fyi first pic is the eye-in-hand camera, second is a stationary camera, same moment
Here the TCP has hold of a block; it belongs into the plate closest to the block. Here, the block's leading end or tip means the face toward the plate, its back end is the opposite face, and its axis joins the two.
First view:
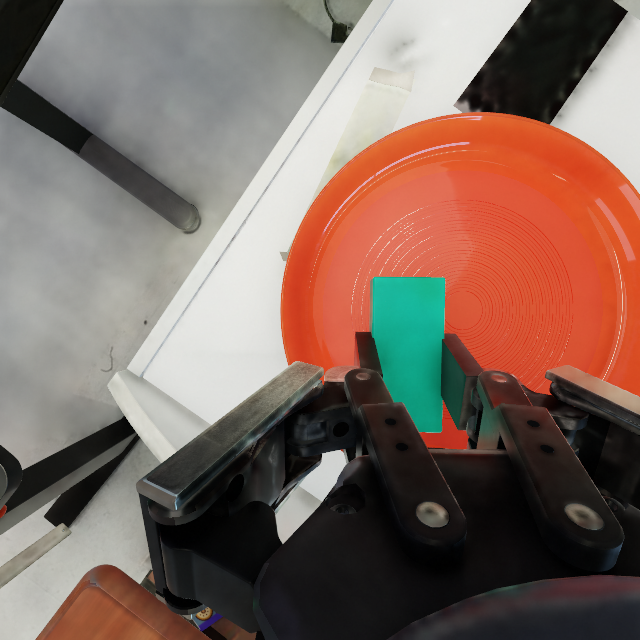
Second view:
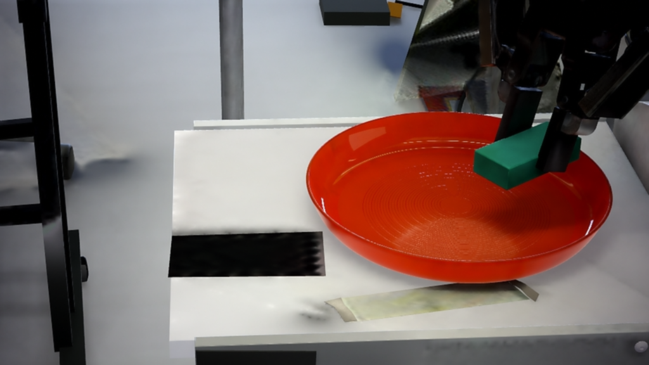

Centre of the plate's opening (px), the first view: (472, 311)
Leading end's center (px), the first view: (401, 351)
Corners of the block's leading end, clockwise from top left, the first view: (369, 279), (436, 279), (433, 423), (367, 421)
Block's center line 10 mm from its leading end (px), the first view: (406, 353)
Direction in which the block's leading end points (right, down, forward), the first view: [0.03, -0.02, 1.00]
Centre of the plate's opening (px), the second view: (459, 182)
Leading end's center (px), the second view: (526, 165)
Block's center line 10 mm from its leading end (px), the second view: (528, 150)
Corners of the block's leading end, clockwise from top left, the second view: (472, 171), (544, 141), (579, 159), (506, 191)
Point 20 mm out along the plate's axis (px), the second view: (461, 153)
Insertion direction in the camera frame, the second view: [-0.01, 0.87, 0.50]
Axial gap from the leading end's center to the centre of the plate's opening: 21.7 mm
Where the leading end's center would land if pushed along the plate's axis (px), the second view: (523, 197)
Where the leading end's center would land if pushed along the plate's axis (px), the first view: (393, 346)
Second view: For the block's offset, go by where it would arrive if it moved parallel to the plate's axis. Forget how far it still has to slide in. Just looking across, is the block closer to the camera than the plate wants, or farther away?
closer
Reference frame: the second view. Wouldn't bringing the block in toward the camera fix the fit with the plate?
No
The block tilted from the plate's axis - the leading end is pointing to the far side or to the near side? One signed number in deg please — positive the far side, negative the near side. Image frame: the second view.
0
